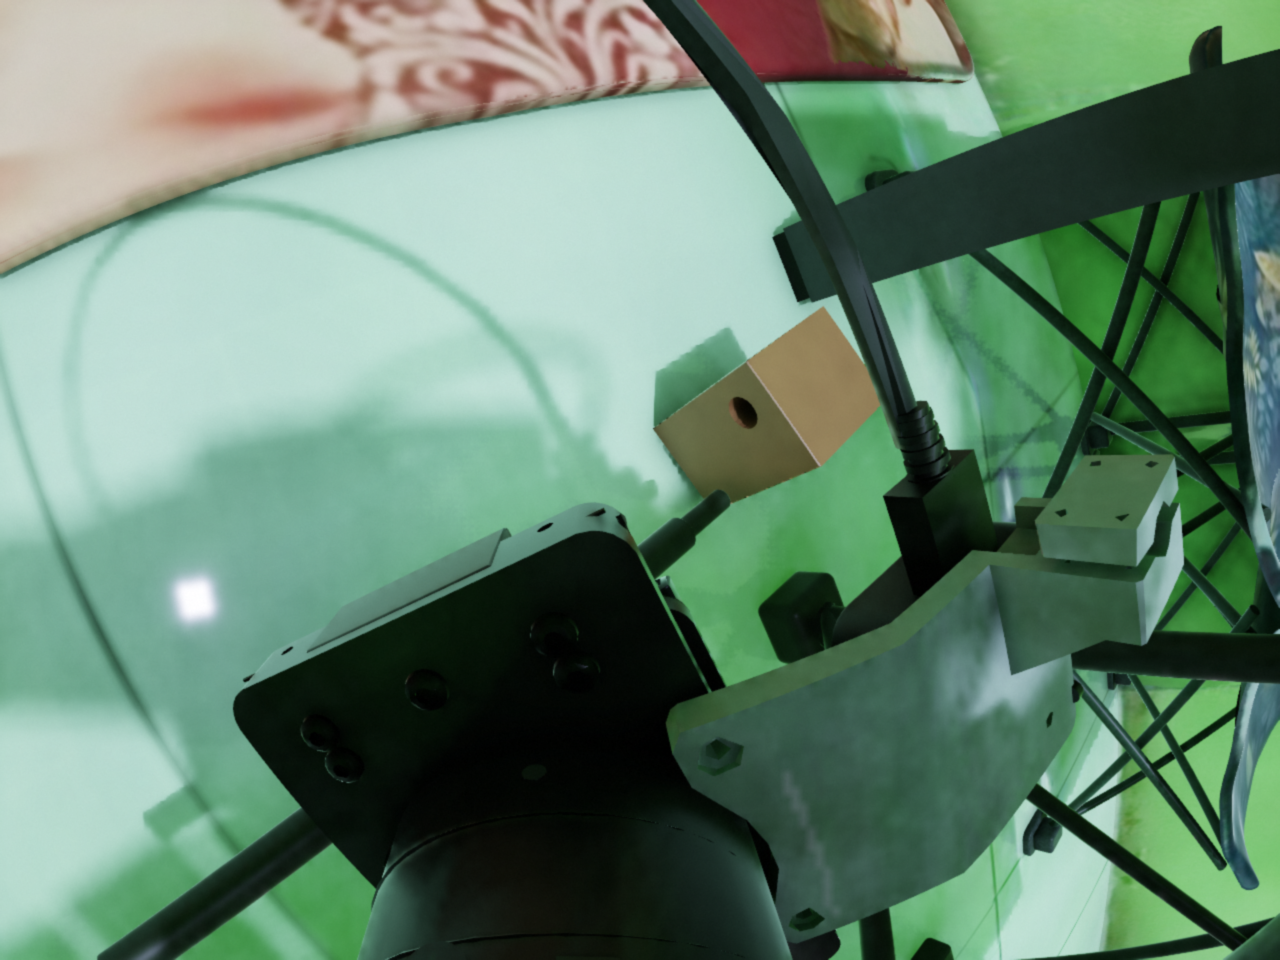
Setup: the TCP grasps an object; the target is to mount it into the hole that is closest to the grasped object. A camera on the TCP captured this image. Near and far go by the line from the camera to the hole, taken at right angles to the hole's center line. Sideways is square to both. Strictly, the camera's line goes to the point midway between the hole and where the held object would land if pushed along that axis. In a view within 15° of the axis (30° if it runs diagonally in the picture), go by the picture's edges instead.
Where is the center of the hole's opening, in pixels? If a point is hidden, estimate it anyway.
x=742, y=412
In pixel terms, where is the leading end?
x=722, y=498
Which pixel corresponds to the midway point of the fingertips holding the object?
x=575, y=617
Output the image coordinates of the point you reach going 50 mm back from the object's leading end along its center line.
x=626, y=578
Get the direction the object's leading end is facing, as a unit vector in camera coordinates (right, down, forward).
[0.66, -0.48, 0.58]
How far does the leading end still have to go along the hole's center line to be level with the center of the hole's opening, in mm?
23.2 mm
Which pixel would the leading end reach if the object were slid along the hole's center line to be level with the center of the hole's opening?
x=761, y=463
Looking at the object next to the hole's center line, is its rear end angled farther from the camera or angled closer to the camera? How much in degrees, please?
closer, 6 deg
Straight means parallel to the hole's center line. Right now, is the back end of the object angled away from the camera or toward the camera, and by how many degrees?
Toward the camera, 6 degrees
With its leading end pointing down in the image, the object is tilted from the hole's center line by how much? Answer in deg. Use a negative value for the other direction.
1
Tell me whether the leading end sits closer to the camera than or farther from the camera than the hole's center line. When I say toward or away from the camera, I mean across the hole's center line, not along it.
farther
